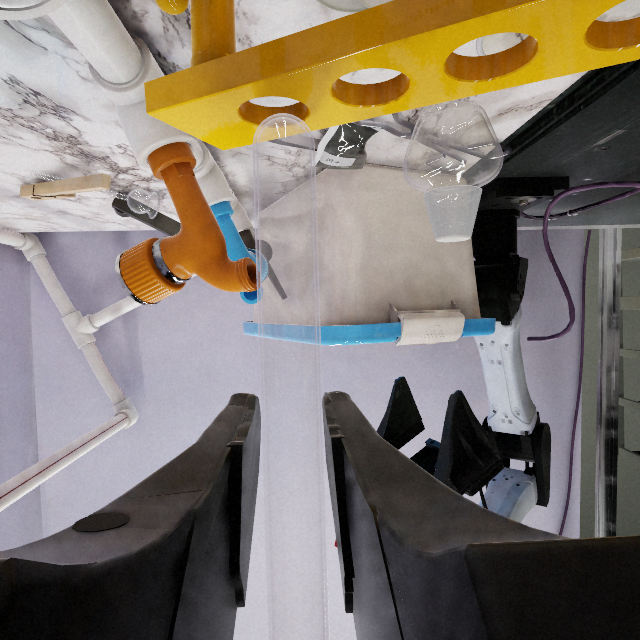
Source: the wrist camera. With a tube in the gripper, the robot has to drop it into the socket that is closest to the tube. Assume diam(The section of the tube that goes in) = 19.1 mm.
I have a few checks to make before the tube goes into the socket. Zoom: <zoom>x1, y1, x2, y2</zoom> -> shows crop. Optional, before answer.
<zoom>140, 70, 420, 350</zoom>
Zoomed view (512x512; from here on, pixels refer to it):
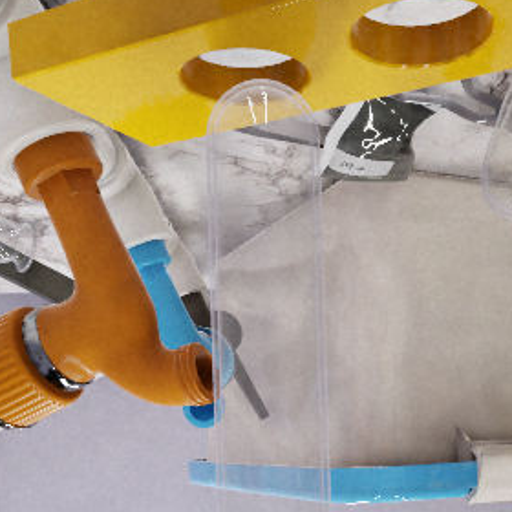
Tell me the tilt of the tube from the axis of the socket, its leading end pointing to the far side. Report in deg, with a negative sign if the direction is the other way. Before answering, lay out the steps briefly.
If it were straight, the tube would be seen about 67° from end-on
It's seen about 66° from end-on
Its tail end leans 67 - 66 = 1° to the near side, so its leading end points to the far side
So: 1
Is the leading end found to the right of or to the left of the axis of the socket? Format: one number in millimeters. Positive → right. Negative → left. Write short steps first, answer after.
Leading end at (261, 84), socket at (245, 79)
Gap along the axis ≈ 0.9 mm
Pushed straight in, it lands at (261, 79)
Its miss has a component of 16.2 px right
Scale that way ≈ 5.84 px/mm
Offset = 16.2 / 5.84 = 2.8 mm
So: 2.8
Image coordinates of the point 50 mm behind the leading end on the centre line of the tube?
(270, 374)
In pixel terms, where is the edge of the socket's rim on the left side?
(179, 78)
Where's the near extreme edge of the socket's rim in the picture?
(243, 48)
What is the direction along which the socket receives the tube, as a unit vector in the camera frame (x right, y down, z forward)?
[-0.03, -1.00, -0.02]
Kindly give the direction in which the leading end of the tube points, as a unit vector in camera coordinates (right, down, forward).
[-0.03, -1.00, -0.01]
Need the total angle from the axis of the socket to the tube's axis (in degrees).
1°
